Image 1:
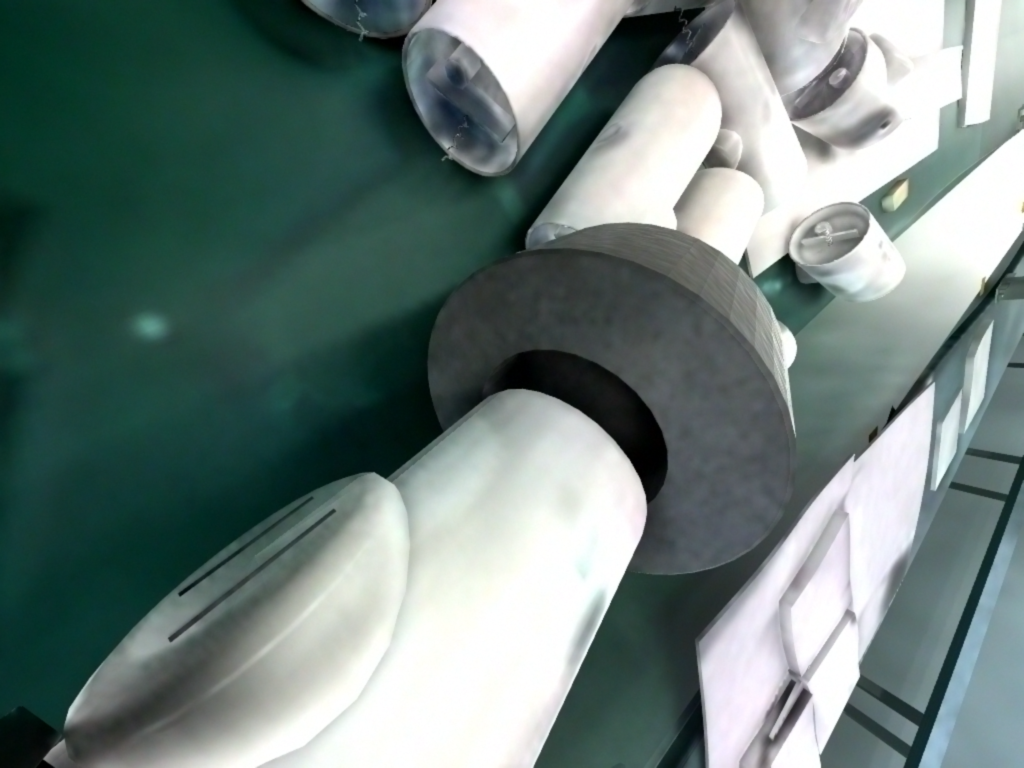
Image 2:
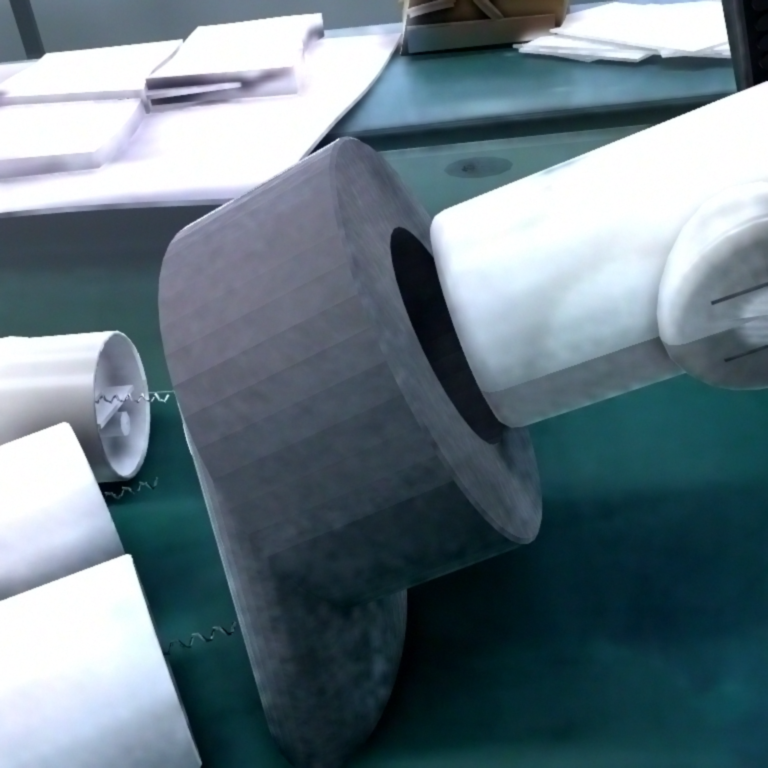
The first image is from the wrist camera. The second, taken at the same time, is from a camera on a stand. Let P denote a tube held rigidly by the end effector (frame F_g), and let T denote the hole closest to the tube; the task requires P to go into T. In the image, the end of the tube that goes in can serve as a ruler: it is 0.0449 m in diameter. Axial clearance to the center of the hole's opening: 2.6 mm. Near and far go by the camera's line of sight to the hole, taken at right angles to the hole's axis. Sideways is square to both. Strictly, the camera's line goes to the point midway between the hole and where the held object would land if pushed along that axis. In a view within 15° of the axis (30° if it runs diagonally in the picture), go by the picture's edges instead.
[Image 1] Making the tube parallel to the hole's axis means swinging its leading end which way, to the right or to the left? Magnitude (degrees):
left, 3°

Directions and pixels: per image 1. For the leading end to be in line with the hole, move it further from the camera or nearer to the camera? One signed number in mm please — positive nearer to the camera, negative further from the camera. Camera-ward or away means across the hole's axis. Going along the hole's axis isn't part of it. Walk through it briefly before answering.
Image 1: leading end at (554, 465), hole at (561, 440)
Image 2: leading end at (466, 324), hole at (449, 334)
Let g be the gap along the axis, d the offset away from image 1's camera, and s the offset to the right in image 1
s ≈ 2.0 mm
In image 1 it looks 5.6 mm out along the axis: 0.72 g + 0.69 d - 0.01 s = 5.6
In image 2 it looks 3.9 mm out along the axis: 0.97 g + 0.22 d + 0.07 s = 3.9
Solving: g = 2.7 mm, d = 5.4 mm
Final answer: 5.4

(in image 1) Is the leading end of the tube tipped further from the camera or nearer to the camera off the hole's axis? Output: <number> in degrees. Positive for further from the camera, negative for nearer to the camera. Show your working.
If it were straight, the tube would be seen about 50° from end-on
It's seen about 56° from end-on
Its back end leans 56 - 50 = 6° further from the camera, so its leading end points nearer to the camera
Final answer: -6

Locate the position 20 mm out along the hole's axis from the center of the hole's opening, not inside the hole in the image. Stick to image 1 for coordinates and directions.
(516, 502)

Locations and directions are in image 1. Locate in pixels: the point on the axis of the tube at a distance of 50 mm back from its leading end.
(372, 690)

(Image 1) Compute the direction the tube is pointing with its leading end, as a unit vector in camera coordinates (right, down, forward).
[0.60, -0.50, 0.62]

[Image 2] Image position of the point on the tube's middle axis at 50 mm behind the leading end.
(720, 232)

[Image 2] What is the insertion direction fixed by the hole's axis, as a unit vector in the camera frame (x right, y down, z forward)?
[-0.86, 0.40, 0.31]

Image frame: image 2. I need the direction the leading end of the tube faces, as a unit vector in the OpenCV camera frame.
[-0.92, 0.33, 0.23]

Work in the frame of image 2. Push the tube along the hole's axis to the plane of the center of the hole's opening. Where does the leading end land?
(455, 330)

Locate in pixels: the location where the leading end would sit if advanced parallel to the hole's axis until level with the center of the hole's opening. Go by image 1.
(559, 458)
